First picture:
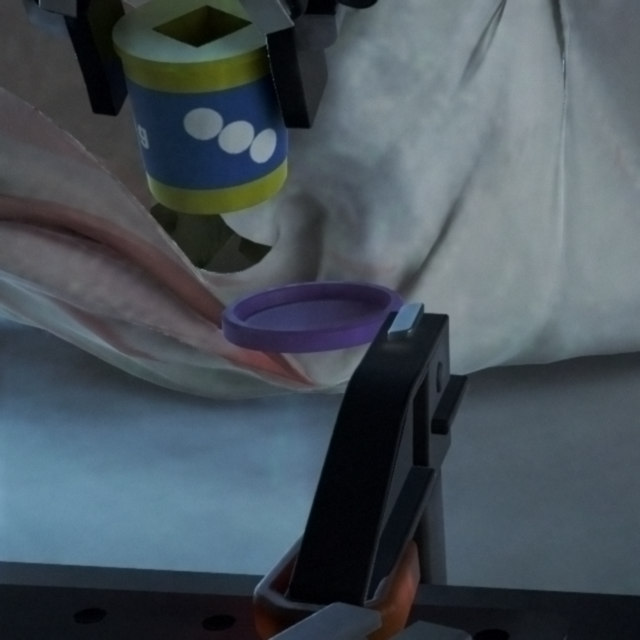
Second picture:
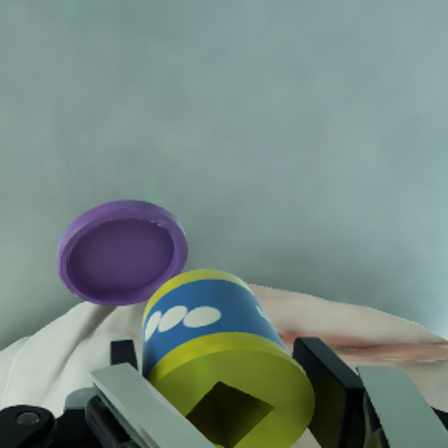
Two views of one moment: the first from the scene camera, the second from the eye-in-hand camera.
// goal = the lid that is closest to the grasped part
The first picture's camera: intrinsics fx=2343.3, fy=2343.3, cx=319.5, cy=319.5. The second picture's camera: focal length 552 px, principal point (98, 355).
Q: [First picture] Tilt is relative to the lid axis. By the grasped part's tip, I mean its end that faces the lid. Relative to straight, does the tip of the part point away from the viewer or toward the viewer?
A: away

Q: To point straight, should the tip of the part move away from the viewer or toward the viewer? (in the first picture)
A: toward

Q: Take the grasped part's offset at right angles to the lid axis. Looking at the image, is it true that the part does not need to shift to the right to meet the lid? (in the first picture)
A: No

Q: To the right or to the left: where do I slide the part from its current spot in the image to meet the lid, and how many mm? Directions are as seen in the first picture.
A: To the right, 23.1 mm
